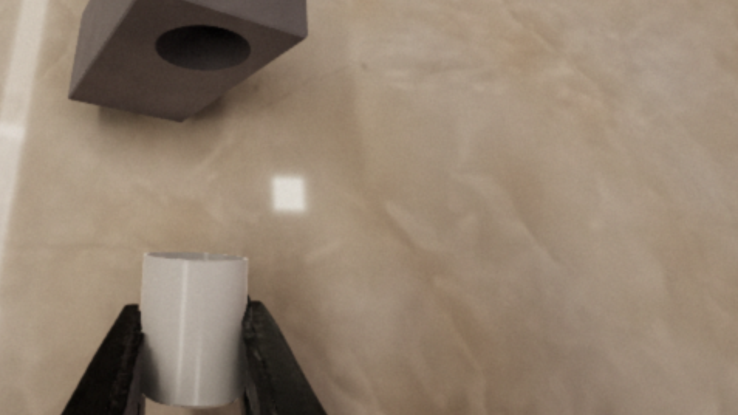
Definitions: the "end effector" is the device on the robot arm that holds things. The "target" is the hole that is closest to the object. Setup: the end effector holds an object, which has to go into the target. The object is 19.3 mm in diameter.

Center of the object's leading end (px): (195, 256)
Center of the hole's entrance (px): (202, 49)
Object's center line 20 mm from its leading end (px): (190, 376)
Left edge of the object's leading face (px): (143, 253)
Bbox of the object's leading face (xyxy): [143, 251, 247, 261]
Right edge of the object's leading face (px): (247, 258)
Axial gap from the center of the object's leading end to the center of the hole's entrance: 42.5 mm
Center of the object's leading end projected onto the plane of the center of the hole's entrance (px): (206, 53)
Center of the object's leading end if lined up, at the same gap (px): (191, 255)
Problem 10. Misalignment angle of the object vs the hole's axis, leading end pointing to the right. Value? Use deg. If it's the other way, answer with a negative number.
-1
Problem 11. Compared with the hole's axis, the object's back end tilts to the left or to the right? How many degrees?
Right, 1°
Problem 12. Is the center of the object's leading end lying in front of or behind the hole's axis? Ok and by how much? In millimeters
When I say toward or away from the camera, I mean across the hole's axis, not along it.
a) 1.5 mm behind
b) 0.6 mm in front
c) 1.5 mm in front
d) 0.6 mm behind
a
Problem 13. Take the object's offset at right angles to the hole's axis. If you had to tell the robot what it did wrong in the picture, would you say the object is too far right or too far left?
I'd say it's too far right.
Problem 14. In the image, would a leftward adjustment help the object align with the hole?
Yes
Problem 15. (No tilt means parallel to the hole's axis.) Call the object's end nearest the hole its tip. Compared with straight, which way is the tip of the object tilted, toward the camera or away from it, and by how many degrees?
Toward the camera, 8°
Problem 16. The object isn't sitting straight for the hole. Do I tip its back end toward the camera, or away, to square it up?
Toward
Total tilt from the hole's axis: 8°
